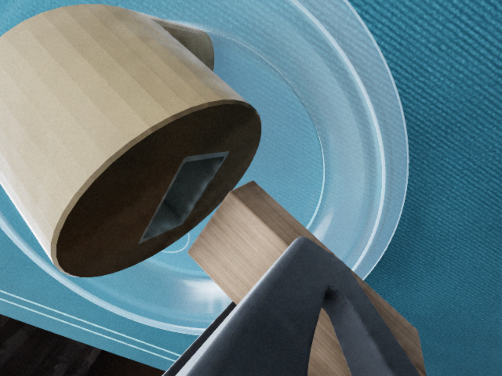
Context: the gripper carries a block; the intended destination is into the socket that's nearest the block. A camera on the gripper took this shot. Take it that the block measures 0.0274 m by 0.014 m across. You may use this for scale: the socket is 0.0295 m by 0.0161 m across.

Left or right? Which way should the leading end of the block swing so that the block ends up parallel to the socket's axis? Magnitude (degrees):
Right, 3°
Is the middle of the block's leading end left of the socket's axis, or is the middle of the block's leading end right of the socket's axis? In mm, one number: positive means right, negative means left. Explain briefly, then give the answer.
Leading end at (219, 216), socket at (183, 197)
Gap along the axis ≈ 9.3 mm
Pushed straight in, it lands at (199, 194)
Its miss has a component of 13.6 px right
Scale that way ≈ 3.41 px/mm
Offset = 13.6 / 3.41 = 4.0 mm
Answer: 4.0
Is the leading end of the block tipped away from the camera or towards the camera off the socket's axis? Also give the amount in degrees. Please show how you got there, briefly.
Leading end at (219, 216)
30 mm back along its center line: (293, 289)
If it were straight, that would be at (290, 293)
The difference has a component of 0.8 px away from the camera
At about 0.62 px/mm, that's 0.8 / 0.62 = 1.3 mm
Its tail end leans asin(1.3 / 30) = 2° that way, so its leading end points towards the camera
Answer: Towards, 2°
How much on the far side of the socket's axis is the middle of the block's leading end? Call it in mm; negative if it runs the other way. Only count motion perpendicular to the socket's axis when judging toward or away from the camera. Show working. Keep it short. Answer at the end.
Leading end at (219, 216), socket at (183, 197)
Gap along the axis ≈ 9.3 mm
Pushed straight in, it lands at (199, 194)
Its miss has a component of 8.0 px away from the camera
Scale that way ≈ 1.24 px/mm
Offset = 8.0 / 1.24 = 6.5 mm
Answer: 6.5
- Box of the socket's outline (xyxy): [142, 155, 225, 239]
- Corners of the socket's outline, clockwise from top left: (184, 162), (225, 155), (183, 221), (142, 239)
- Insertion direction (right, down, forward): [-0.69, -0.69, 0.23]
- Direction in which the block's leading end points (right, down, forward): [-0.72, -0.67, 0.18]
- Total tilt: 4°
